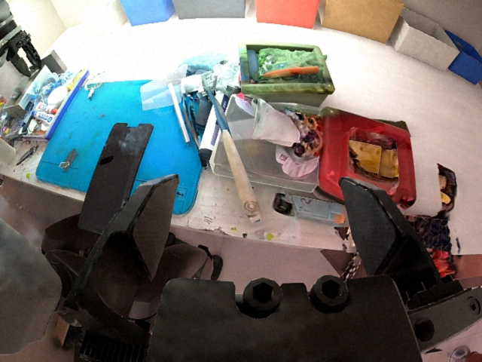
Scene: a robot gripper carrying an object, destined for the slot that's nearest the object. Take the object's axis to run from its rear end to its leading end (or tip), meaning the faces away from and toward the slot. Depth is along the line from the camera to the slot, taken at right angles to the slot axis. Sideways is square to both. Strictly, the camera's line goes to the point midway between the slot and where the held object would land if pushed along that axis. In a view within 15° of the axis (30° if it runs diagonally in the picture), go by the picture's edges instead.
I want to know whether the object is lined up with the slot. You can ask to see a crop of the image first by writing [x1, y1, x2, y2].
[0, 10, 100, 110]
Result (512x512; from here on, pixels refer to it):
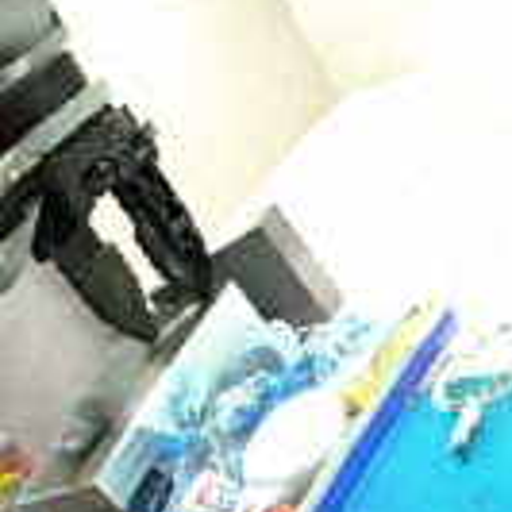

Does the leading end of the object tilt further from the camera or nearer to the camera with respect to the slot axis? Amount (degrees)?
2° further

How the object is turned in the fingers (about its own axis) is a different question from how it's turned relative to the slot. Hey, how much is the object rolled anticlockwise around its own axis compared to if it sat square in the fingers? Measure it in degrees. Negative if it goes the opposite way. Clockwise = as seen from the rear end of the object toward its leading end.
6

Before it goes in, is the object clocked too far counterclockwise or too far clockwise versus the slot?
counterclockwise

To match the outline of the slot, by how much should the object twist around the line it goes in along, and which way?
Clockwise, 7°.
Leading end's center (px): (188, 309)
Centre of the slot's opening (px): (198, 283)
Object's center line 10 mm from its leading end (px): (178, 322)
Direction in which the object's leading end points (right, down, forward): [-0.14, -0.87, 0.46]
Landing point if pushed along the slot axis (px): (203, 284)
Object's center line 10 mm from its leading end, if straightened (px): (179, 323)
